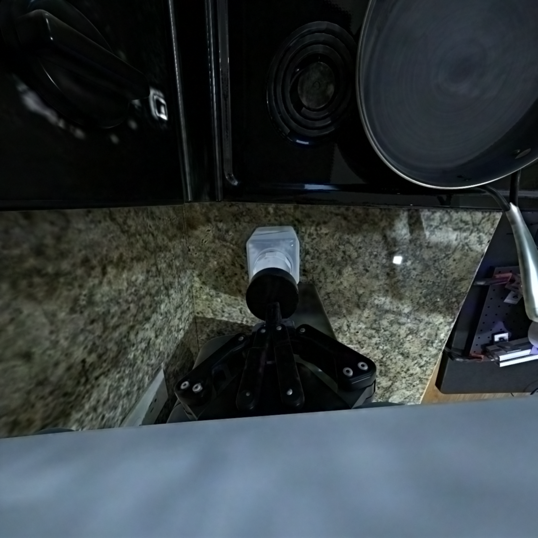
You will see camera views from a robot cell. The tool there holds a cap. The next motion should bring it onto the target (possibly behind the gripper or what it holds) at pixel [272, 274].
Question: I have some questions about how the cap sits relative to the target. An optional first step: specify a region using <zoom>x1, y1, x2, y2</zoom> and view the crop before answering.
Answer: <zoom>220, 220, 320, 320</zoom>
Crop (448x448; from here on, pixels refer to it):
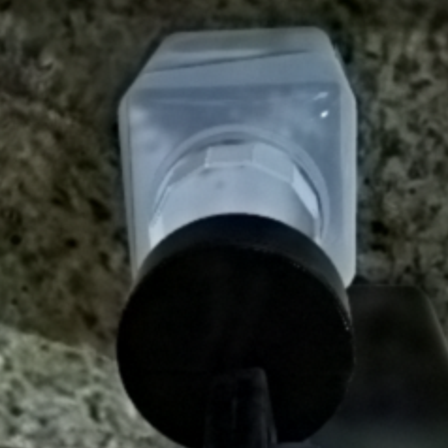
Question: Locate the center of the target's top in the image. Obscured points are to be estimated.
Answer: (235, 243)
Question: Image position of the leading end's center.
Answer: (238, 316)
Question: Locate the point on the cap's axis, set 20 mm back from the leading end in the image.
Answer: (233, 354)
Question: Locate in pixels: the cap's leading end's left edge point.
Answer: (128, 305)
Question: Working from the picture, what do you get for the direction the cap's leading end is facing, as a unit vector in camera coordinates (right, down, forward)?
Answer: [0.07, -0.34, 0.94]
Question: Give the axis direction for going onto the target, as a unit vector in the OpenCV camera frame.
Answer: [0.05, -0.35, 0.94]
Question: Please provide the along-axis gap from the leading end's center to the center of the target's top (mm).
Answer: 31 mm
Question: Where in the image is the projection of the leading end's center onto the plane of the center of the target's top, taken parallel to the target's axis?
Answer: (242, 267)
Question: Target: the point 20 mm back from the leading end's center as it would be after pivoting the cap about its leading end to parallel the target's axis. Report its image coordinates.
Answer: (235, 355)
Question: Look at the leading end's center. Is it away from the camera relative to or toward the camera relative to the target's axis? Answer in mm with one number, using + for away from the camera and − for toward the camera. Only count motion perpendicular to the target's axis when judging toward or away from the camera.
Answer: 7
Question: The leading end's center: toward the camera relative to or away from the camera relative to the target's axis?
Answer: away
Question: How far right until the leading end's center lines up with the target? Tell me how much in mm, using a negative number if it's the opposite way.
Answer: -3
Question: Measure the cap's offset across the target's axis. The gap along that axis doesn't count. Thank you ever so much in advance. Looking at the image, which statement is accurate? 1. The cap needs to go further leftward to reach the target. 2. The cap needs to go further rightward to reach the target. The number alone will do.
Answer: 1
